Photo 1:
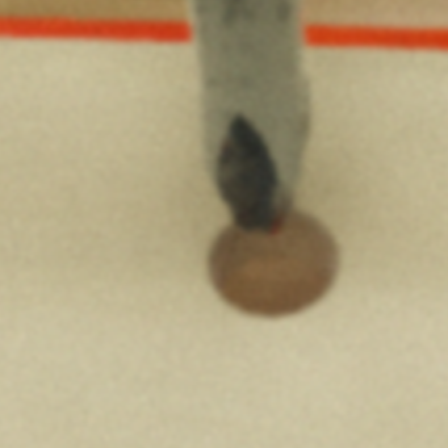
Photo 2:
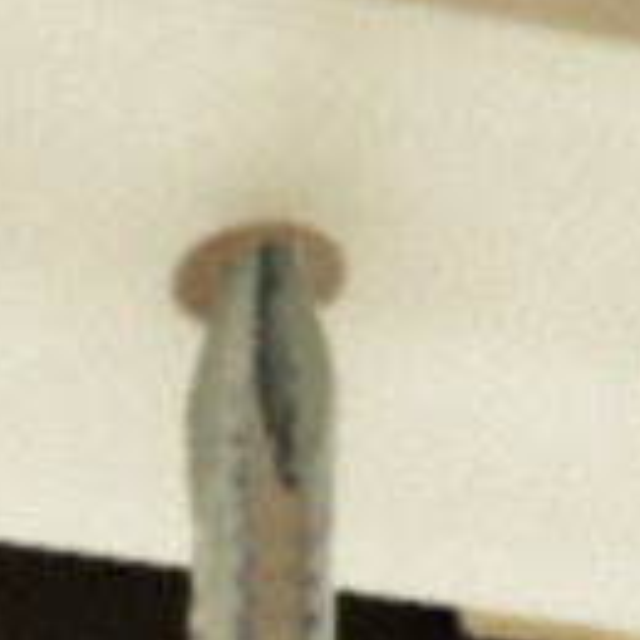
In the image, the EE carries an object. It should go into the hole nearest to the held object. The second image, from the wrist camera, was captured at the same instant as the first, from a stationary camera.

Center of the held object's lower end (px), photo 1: [262, 218]
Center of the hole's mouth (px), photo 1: [273, 261]
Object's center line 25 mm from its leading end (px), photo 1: [250, 60]
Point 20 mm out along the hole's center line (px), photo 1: [265, 144]
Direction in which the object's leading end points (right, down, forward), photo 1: [0.18, 0.49, 0.85]
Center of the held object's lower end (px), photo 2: [262, 252]
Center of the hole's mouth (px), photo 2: [258, 280]
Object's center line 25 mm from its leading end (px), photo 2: [262, 557]
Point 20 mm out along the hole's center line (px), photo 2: [258, 519]
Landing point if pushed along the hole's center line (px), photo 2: [262, 240]
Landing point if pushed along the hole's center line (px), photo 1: [263, 224]
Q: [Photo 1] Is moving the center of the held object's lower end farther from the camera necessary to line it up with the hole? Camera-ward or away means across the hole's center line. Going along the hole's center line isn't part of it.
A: No
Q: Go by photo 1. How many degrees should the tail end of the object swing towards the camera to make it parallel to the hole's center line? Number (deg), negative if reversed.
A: 0.8
